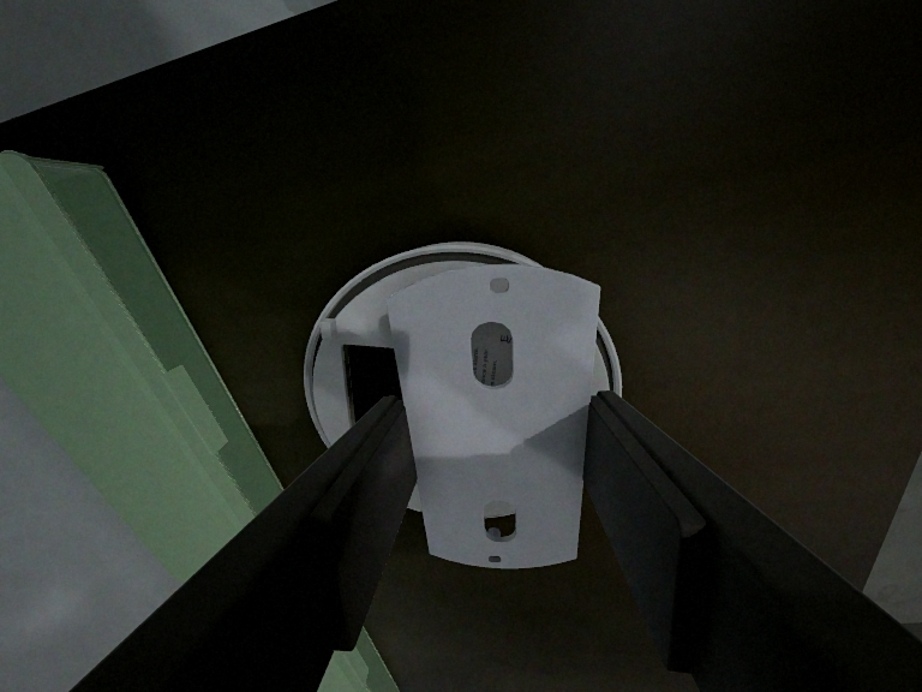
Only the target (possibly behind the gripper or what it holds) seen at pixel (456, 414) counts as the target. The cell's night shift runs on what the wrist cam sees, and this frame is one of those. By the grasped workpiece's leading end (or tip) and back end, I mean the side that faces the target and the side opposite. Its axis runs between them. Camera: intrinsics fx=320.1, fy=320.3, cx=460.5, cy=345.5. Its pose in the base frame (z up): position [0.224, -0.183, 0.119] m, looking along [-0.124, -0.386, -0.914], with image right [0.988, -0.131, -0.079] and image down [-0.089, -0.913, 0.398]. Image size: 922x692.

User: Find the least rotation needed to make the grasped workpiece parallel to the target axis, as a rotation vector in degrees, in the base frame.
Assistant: [1, 0, 0]
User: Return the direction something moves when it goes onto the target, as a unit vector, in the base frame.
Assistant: [0.00, 0.00, -1.00]
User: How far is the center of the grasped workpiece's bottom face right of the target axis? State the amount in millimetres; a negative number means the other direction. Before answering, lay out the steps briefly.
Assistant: Leading end at (496, 435), target at (456, 414)
Gap along the axis ≈ 16.3 mm
Pushed straight on, it lands at (494, 401)
Its miss has a component of 37.7 px right
Scale that way ≈ 3.21 px/mm
Offset = 37.7 / 3.21 = 11.7 mm
=> 11.7
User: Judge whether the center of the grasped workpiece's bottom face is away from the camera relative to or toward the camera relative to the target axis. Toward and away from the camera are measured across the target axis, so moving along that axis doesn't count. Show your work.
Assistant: Leading end at (496, 435), target at (456, 414)
Gap along the axis ≈ 16.3 mm
Pushed straight on, it lands at (494, 401)
Its miss has a component of 16.0 px toward the camera
Scale that way ≈ 2.69 px/mm
Offset = 16.0 / 2.69 = 5.9 mm
=> Toward
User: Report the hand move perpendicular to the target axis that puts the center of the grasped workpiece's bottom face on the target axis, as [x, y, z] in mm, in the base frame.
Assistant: [-12.6, -3.9, 0.0]
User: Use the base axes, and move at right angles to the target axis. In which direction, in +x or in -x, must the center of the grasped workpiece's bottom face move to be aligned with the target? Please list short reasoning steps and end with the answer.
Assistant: Move right ≈ -11.7 mm, along [0.99, -0.17, 0.00]
Move away from the camera ≈ 6.0 mm, along [-0.17, -0.99, 0.00]
x: -11.7 × 0.99 + 6.0 × -0.17 = -12.6 mm
=> -x
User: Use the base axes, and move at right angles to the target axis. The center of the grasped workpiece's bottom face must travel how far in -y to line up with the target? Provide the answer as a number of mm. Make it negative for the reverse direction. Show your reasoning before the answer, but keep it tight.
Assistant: Move right ≈ -11.7 mm, along [0.99, -0.17, 0.00]
Move away from the camera ≈ 6.0 mm, along [-0.17, -0.99, 0.00]
y: -11.7 × -0.17 + 6.0 × -0.99 = -4.0 mm
=> 4.0
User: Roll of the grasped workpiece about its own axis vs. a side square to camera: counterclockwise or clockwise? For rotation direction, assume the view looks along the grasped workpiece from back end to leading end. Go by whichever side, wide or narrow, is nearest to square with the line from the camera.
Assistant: Clockwise
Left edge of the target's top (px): (312, 402)
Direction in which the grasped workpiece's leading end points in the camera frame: [0.08, -0.39, 0.92]
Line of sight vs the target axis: 36°
